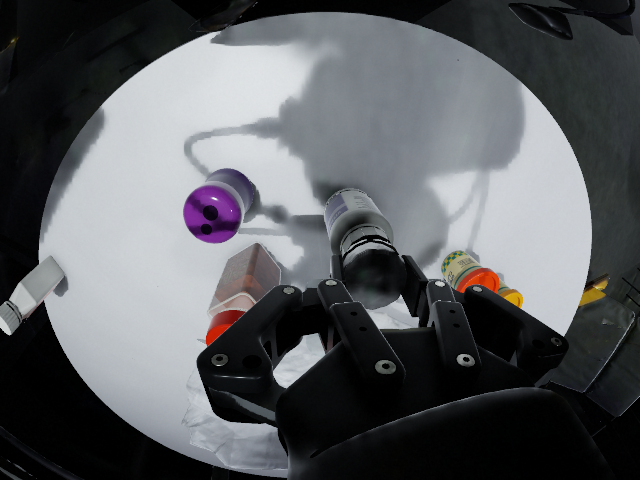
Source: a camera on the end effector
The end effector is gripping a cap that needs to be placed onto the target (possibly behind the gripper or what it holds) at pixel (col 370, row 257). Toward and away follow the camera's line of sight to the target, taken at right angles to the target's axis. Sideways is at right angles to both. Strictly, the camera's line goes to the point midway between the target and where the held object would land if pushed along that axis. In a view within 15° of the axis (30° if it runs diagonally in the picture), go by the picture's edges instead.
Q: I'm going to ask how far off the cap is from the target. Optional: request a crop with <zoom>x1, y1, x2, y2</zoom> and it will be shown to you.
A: <zoom>310, 200, 420, 310</zoom>
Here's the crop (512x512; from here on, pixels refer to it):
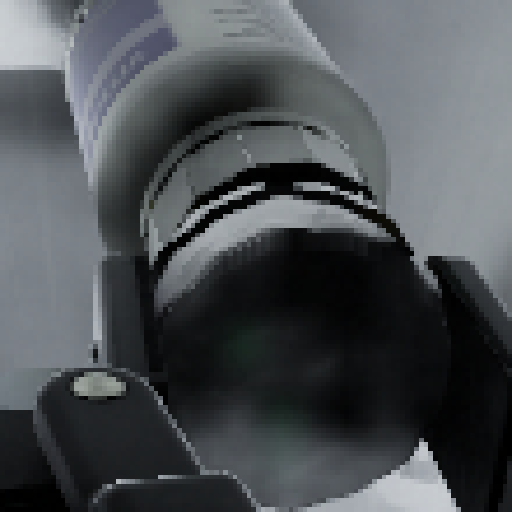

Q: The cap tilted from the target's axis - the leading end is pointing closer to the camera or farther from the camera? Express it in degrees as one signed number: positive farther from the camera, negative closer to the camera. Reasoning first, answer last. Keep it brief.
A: If it were straight, the cap would be seen about 36° from end-on
It's seen about 25° from end-on
Its rear end leans 36 - 25 = 11° closer to the camera, so its leading end points farther from the camera
Answer: 11

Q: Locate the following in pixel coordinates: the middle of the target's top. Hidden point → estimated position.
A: [279, 269]

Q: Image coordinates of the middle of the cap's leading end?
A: [282, 326]

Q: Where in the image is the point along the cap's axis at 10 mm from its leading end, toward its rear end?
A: [296, 358]

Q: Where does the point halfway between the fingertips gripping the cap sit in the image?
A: [279, 318]

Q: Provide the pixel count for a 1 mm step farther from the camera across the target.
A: 6.0

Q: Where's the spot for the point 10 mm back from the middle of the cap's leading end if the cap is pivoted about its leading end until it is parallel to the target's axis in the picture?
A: [300, 370]

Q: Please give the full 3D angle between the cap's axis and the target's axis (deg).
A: 11 degrees
